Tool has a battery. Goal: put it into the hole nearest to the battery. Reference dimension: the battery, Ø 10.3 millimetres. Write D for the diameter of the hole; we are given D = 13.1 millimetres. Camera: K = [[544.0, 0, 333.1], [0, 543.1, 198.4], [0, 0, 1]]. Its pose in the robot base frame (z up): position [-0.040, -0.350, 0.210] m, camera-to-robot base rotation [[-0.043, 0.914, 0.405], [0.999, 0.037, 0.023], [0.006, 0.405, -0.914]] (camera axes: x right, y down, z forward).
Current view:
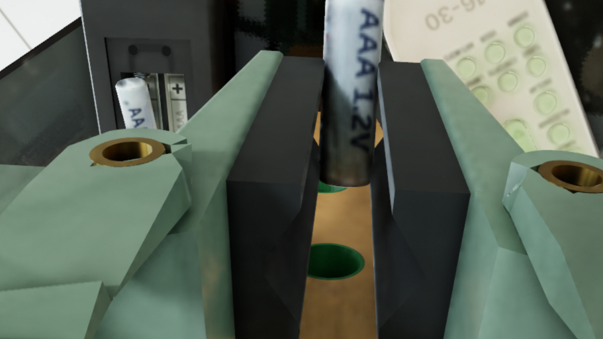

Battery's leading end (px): (344, 183)
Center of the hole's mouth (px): (328, 260)
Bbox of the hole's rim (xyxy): [295, 244, 361, 278]
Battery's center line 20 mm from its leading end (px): (351, 74)
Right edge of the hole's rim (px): (361, 262)
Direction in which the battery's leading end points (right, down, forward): [-0.05, 0.97, 0.22]
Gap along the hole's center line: 17 mm
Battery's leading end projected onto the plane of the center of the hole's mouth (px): (340, 259)
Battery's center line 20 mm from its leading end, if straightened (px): (350, 76)
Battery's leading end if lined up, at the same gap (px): (332, 183)
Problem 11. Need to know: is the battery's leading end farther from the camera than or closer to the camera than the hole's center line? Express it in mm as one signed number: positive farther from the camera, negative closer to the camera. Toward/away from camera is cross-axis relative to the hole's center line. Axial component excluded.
0
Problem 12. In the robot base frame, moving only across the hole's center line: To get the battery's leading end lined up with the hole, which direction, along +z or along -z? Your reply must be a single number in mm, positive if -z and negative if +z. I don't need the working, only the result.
0
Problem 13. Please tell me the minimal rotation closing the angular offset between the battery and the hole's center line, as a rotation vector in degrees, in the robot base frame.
[0, 11, 1]
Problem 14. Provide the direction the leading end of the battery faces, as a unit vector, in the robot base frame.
[0.98, -0.01, 0.19]
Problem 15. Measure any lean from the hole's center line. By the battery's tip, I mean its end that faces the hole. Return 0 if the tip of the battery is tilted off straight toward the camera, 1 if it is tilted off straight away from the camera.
0
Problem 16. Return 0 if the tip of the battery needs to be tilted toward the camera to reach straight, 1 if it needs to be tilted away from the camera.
1
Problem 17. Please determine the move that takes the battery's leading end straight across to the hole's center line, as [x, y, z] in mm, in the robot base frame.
[0.0, -2.4, 0.4]
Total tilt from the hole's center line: 11°
